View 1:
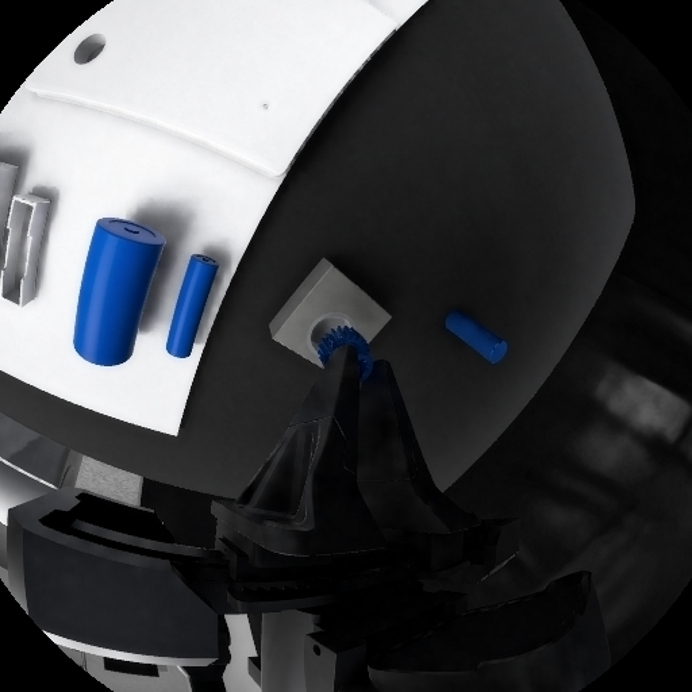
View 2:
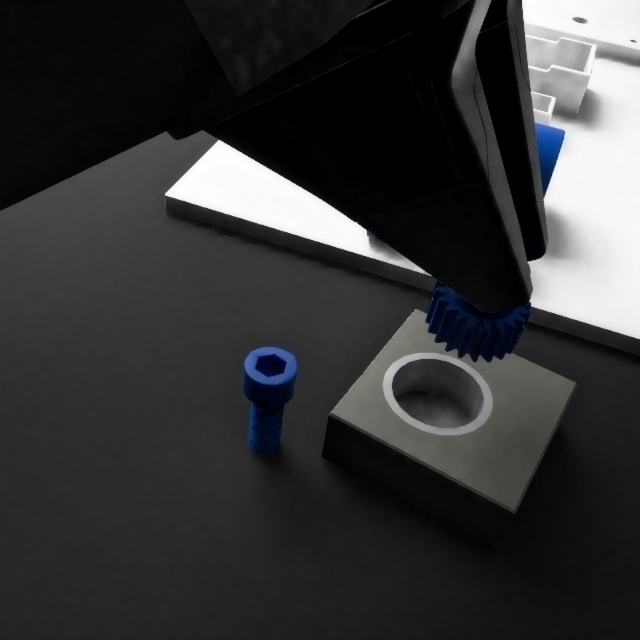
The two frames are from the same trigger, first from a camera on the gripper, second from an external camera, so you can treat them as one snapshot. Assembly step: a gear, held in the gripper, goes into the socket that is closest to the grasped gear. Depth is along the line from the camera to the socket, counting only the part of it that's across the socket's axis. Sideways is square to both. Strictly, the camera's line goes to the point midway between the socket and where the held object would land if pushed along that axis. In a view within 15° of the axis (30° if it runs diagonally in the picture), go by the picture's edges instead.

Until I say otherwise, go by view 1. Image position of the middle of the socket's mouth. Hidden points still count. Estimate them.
[331, 336]
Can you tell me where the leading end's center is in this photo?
[339, 346]
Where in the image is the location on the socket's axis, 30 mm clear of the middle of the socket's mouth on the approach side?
[351, 366]
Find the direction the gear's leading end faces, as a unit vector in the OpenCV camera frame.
[-0.37, -0.46, 0.81]
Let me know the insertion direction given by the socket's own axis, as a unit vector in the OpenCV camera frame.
[-0.34, -0.49, 0.80]
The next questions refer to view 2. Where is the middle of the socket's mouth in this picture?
[437, 391]
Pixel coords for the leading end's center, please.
[471, 328]
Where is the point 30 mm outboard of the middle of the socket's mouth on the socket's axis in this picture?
[466, 301]
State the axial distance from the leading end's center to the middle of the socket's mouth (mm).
19.4
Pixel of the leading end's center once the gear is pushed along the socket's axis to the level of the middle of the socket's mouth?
[452, 384]
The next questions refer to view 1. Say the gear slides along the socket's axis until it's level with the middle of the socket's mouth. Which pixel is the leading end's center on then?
[327, 328]
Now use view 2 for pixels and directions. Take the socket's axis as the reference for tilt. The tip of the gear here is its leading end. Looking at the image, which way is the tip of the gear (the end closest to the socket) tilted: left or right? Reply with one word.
left
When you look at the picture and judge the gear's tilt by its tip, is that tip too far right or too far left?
The tip is too far left.
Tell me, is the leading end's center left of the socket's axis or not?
no
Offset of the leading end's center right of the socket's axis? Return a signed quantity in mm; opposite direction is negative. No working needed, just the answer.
2.9
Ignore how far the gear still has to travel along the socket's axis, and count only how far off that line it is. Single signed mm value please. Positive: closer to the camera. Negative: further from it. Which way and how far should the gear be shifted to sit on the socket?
4.3
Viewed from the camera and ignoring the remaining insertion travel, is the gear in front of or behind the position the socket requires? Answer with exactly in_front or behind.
behind
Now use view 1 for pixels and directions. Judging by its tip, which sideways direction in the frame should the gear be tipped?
Right
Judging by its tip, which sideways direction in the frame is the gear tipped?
Left
